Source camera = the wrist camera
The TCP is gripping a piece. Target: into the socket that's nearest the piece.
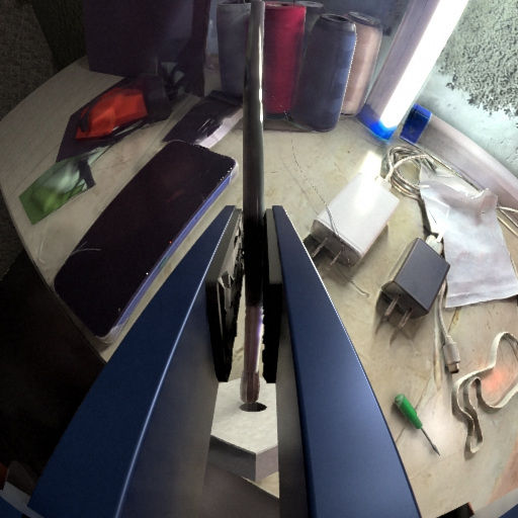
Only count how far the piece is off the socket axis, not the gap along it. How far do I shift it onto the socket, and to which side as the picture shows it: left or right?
1.5 mm to the right
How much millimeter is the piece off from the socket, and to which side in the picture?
1.5 mm to the left
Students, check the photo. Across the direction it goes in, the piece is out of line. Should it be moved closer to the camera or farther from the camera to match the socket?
Closer
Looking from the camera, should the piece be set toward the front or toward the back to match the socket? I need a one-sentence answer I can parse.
It should be set toward the front.
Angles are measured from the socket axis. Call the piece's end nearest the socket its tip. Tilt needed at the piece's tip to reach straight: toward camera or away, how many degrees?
Toward, 3°
